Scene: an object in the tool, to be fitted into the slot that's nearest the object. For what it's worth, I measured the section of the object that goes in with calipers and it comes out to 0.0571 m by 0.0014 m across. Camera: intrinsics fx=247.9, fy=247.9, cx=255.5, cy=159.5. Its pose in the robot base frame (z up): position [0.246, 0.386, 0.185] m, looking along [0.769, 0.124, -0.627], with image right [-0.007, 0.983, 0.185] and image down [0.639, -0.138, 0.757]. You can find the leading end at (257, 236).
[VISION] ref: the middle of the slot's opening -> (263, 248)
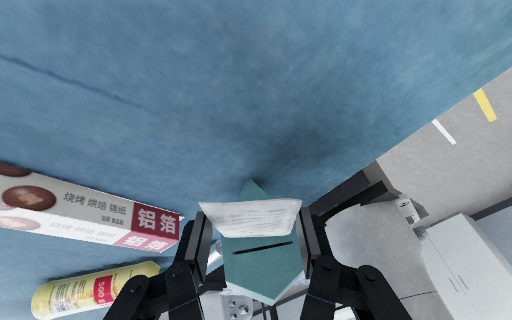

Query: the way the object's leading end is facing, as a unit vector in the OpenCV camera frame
[0.05, 0.46, 0.89]
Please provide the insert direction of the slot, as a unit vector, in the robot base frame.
[1.00, 0.00, 0.00]
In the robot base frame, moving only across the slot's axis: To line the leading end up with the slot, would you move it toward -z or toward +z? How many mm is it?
-z, 5.9 mm
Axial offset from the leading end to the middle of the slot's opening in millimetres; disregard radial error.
Hard to tell from this far: probably 29 to 58 mm. A closer look would help.
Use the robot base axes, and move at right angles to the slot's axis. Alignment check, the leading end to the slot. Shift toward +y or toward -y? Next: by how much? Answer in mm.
+y, 8.2 mm
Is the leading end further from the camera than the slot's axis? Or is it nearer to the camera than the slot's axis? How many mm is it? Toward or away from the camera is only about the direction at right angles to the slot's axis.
nearer, 7.7 mm
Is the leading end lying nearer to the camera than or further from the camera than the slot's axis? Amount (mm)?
nearer, 7.7 mm
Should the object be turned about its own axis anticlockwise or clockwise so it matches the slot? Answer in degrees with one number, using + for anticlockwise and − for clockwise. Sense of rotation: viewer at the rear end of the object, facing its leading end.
9
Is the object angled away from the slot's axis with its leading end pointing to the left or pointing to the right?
right
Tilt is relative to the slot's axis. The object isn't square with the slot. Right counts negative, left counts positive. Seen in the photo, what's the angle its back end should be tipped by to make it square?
-2°
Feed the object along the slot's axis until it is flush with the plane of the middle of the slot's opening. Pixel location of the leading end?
(256, 255)
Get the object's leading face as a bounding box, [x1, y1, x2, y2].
[230, 234, 284, 237]
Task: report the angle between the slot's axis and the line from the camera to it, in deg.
20 degrees
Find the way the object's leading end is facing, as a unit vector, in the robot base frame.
[0.98, 0.09, -0.20]
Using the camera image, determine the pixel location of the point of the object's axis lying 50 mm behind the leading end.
(254, 222)
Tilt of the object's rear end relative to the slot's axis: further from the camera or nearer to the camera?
nearer
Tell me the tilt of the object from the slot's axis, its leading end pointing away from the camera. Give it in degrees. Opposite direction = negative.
12
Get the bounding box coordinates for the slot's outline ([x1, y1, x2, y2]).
[235, 242, 290, 253]
